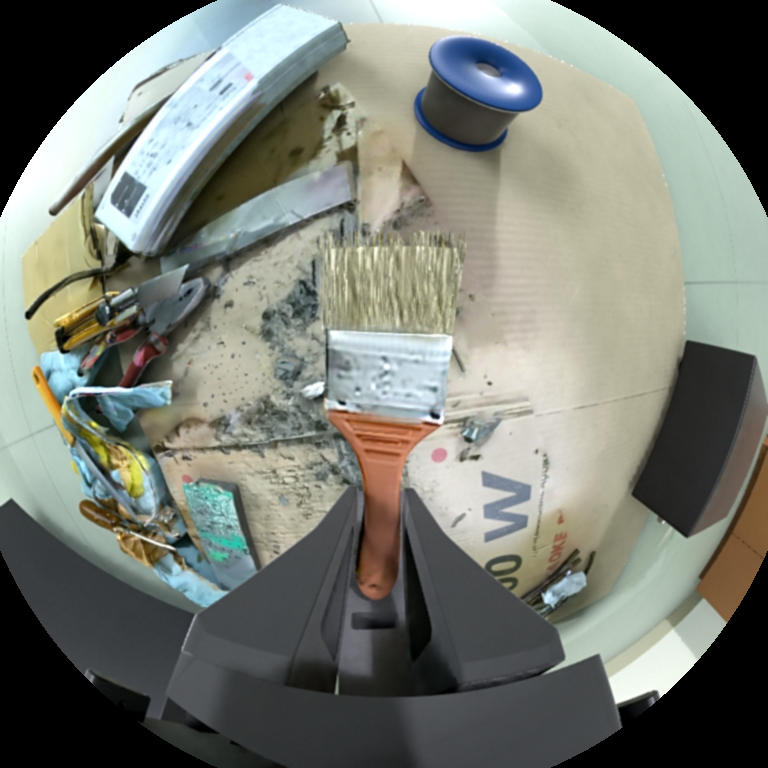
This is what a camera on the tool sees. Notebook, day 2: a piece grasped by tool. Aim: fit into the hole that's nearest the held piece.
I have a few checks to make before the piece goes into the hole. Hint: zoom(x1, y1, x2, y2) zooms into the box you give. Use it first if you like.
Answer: zoom(270, 460, 460, 650)
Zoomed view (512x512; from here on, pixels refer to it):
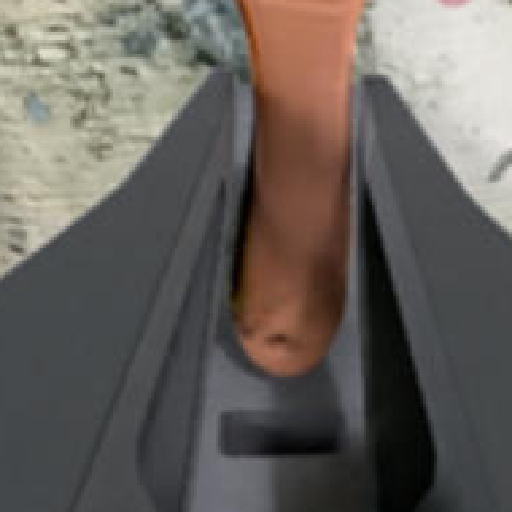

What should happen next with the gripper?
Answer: Twist the piece 11° anticlockwise, as seen from its rear end. Move the piece 12.5 mm toward the viewer. Then push it straight in.

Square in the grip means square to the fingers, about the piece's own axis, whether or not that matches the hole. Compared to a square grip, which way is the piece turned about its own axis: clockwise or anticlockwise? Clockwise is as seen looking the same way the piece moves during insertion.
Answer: Clockwise

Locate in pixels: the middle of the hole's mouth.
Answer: (282, 432)

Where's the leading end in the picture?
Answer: (284, 364)

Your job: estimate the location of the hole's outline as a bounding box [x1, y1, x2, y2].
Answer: [217, 407, 349, 457]

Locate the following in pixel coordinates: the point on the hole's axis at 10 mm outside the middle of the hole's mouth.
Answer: (284, 406)

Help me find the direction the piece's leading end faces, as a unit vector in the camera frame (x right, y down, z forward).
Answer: [-0.04, 0.97, 0.24]

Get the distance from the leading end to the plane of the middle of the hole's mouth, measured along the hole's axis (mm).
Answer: 5.6 mm

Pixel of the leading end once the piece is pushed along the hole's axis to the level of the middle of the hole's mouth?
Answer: (283, 379)

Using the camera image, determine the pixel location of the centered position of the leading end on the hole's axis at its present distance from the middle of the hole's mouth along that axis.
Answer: (283, 418)
